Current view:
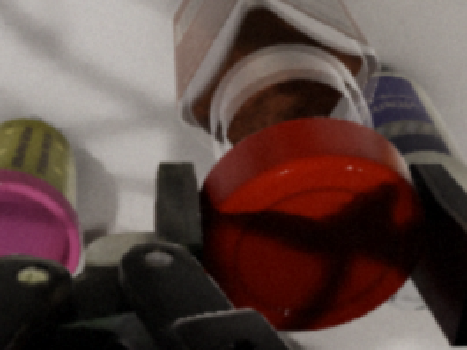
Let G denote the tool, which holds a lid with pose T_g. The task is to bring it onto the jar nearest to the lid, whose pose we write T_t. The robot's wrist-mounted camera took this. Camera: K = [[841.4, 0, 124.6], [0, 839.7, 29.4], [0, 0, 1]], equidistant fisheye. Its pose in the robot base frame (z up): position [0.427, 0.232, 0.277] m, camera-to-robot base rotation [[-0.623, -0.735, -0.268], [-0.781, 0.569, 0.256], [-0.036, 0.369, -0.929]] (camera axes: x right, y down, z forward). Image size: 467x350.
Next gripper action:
Swing the lid's back end 4° to the near side, pivoting on its leading end. Move the lid 1.8 mm right and 3.3 mm to the far side. Then slide it straight on.
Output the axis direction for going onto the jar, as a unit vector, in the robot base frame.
[0.00, 0.00, -1.00]
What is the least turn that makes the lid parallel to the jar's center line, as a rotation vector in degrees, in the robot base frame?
[2, 4, 0]
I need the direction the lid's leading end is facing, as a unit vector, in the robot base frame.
[0.07, -0.03, -1.00]
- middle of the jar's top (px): (294, 143)
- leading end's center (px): (304, 209)
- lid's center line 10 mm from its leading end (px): (312, 241)
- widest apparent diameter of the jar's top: 162 px
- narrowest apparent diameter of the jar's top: 138 px
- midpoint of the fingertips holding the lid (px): (297, 200)
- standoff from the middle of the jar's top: 31.9 mm
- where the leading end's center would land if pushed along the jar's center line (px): (284, 133)
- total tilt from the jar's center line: 4°
